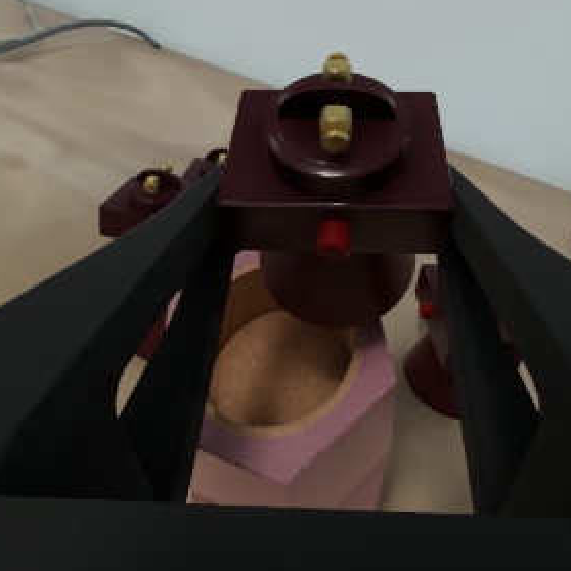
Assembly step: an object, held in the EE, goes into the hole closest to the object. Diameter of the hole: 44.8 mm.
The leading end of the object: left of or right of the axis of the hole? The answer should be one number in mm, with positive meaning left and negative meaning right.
-20.3
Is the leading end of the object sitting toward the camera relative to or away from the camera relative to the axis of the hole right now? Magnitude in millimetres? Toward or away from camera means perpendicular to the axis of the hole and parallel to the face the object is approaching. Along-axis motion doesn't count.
Away, 13.1 mm
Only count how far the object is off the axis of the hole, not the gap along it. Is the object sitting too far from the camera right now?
Yes
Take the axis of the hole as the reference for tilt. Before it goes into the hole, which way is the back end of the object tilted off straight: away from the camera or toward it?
The back end is tilted 8° toward the camera.
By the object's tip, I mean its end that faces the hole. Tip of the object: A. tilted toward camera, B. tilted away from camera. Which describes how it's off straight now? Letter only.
B
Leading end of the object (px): (337, 249)
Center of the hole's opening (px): (274, 334)
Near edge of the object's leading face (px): (351, 329)
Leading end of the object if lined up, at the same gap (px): (267, 303)
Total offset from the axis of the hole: 24.2 mm
